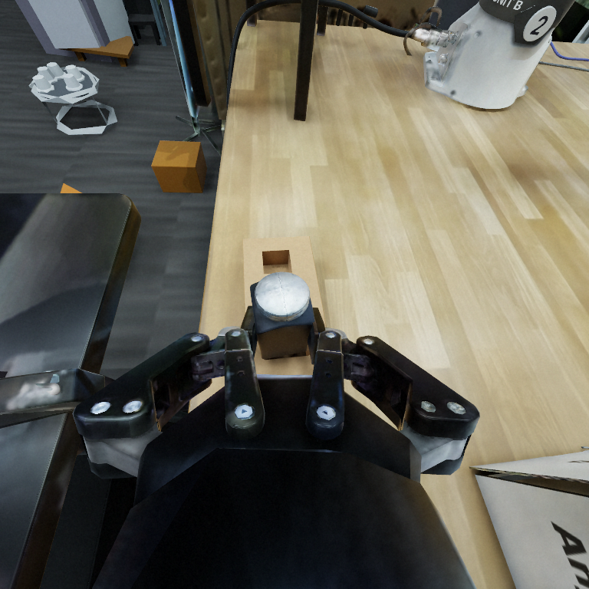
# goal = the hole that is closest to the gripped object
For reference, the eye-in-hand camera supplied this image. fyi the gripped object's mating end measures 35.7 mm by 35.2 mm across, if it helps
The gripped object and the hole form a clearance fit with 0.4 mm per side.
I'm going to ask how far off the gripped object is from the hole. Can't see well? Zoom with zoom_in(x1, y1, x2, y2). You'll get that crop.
zoom_in(220, 260, 340, 380)
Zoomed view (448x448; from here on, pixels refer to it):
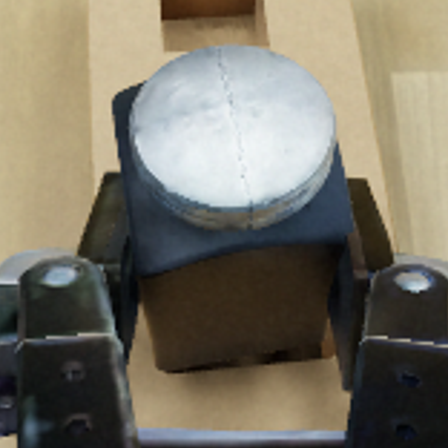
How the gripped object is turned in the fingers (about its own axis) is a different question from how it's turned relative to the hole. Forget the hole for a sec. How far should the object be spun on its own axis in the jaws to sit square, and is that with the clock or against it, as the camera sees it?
12 degrees with the clock
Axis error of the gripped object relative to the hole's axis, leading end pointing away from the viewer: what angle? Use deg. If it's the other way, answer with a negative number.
-1
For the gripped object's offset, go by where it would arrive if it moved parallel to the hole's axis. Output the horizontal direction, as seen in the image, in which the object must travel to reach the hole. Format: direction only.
right
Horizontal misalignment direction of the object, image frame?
left
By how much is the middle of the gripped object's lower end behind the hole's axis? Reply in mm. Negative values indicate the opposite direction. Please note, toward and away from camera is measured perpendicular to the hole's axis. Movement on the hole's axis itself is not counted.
0.3
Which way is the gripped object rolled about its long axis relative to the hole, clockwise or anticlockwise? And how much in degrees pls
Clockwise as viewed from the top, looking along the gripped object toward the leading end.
Anticlockwise, 5°
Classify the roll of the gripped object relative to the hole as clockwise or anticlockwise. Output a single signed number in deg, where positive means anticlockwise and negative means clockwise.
5
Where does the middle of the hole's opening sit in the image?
[241, 282]
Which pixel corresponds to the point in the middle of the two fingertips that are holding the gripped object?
[235, 221]
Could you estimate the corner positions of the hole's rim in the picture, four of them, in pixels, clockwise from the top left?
[149, 210], [315, 197], [339, 357], [159, 375]
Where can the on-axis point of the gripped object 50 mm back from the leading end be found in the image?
[234, 168]
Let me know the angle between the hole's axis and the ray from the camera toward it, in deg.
20°
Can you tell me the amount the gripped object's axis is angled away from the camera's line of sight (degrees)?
21°
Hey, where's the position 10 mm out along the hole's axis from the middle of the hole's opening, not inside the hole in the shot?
[242, 264]
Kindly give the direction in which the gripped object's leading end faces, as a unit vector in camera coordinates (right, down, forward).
[-0.07, 0.49, 0.87]
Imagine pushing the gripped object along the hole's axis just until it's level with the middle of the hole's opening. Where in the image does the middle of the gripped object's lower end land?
[227, 279]
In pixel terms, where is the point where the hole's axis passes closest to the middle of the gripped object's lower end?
[241, 280]
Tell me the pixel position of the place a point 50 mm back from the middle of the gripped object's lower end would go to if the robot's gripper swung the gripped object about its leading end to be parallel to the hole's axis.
[233, 171]
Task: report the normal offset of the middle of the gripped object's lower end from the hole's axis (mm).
3.0 mm
